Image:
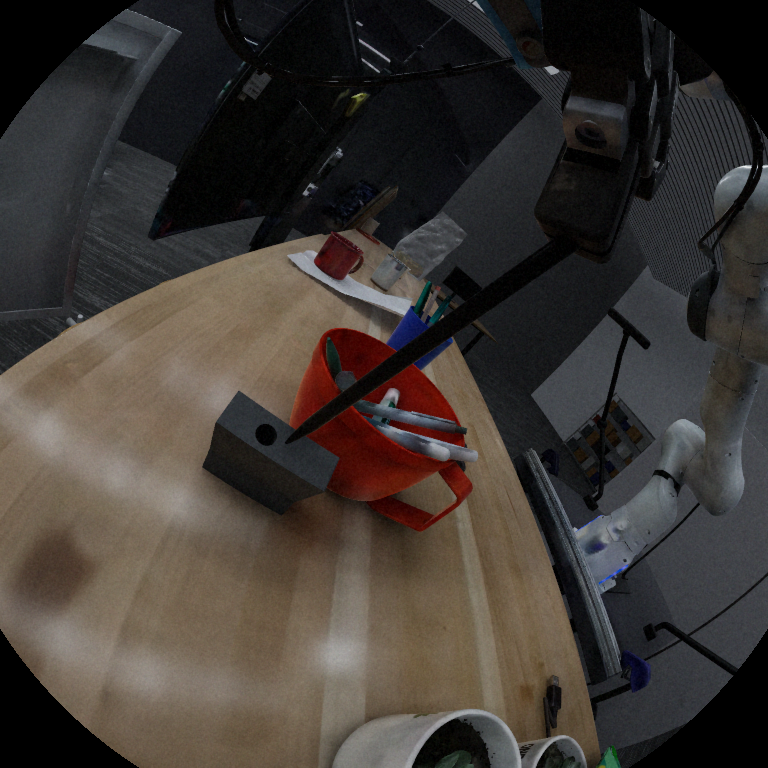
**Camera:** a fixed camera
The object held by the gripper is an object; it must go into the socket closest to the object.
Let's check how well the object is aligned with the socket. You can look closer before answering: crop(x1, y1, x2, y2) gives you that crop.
crop(230, 400, 330, 500)
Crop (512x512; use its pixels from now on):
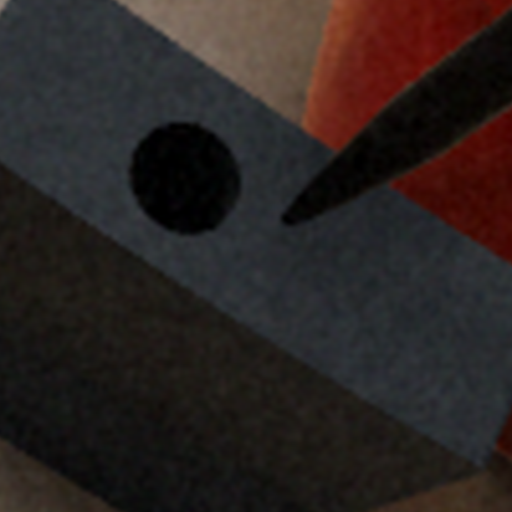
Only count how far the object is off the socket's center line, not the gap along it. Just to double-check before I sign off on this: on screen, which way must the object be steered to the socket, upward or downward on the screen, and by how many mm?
Upward, 2.3 mm
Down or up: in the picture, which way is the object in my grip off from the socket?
down
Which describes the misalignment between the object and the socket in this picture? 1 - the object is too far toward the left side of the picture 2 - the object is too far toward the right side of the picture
2
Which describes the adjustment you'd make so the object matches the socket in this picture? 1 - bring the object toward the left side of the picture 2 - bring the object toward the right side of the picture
1
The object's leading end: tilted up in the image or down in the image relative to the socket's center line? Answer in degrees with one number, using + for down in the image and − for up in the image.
9
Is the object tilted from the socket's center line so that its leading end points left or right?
left
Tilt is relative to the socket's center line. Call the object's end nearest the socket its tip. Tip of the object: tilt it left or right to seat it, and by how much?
Right by 12°
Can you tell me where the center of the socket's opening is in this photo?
(185,177)
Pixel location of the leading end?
(289,218)
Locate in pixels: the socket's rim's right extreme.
(240,191)
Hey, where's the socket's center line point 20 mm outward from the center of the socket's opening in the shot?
(241,105)
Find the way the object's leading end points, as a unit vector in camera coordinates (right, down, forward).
[-0.70, 0.48, 0.52]
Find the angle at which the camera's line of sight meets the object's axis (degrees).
38
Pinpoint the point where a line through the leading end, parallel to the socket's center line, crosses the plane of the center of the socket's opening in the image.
(282,225)
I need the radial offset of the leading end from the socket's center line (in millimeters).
9.9
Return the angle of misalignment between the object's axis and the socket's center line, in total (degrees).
15
